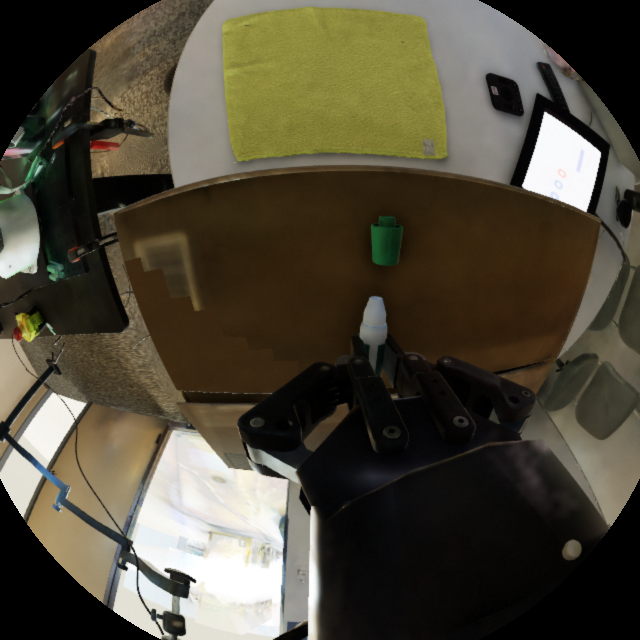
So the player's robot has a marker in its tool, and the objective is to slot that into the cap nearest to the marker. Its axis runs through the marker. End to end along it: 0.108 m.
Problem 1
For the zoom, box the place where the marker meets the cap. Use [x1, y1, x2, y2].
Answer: [300, 240, 430, 370]
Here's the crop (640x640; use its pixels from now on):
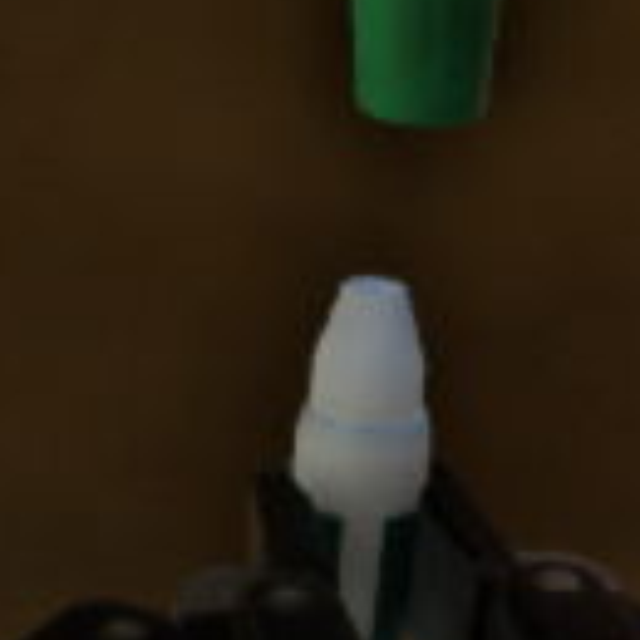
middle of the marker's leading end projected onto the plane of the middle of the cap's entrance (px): (384, 126)
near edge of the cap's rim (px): (420, 124)
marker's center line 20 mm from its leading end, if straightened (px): (363, 421)
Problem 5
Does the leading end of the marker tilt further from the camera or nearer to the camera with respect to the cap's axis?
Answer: further
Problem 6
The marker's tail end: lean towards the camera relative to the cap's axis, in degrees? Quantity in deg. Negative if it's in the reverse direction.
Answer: 9
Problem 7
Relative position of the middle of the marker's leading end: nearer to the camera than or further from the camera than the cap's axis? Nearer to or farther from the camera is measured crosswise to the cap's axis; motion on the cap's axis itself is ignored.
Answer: nearer
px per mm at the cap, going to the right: 7.9
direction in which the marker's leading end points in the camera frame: [0.00, -0.93, -0.36]
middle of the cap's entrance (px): (420, 107)
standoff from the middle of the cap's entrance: 21 mm
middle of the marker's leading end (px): (374, 285)
